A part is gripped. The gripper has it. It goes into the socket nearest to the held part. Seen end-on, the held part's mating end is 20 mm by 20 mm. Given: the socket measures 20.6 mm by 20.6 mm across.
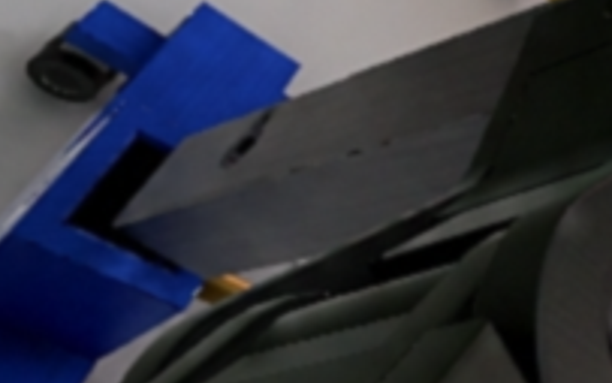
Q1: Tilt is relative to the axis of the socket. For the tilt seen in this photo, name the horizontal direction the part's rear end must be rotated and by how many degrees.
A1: Left, 8°
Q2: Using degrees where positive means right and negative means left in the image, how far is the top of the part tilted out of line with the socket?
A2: 8°
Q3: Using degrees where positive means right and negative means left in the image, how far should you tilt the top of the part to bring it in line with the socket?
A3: -8°
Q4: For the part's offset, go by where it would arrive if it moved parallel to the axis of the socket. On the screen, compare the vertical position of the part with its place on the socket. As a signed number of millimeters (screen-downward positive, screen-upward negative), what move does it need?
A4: -5 mm
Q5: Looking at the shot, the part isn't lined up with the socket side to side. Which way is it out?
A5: Right
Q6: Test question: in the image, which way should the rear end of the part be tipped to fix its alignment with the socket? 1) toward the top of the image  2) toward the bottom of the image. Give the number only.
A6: 1
